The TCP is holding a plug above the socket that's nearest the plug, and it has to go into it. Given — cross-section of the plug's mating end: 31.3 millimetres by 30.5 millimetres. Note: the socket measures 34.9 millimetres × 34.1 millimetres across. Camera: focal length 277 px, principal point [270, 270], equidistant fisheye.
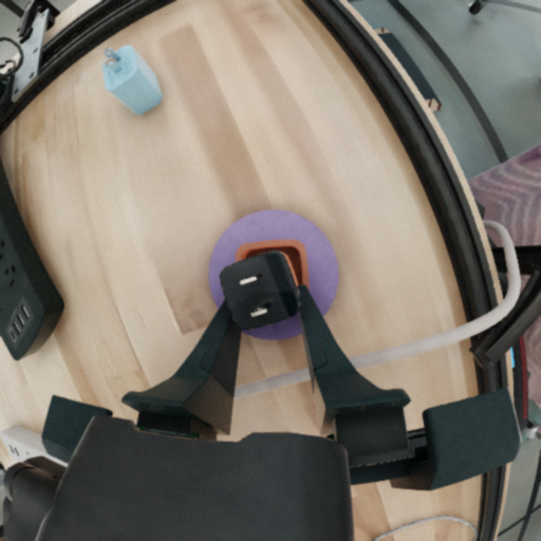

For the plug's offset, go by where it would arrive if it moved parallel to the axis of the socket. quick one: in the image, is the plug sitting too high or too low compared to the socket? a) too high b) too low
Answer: b
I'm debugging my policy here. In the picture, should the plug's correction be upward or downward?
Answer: Upward
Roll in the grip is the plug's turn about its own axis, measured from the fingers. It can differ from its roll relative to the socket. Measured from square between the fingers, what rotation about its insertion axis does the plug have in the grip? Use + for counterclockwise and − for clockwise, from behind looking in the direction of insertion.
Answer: 13.5°
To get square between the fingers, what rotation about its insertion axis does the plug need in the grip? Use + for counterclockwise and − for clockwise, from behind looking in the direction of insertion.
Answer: -13.5°
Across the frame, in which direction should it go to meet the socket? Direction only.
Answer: right
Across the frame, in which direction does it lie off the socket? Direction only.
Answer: left
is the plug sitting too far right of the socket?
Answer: no
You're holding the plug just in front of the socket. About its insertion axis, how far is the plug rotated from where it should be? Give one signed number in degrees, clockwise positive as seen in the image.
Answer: -14.0°
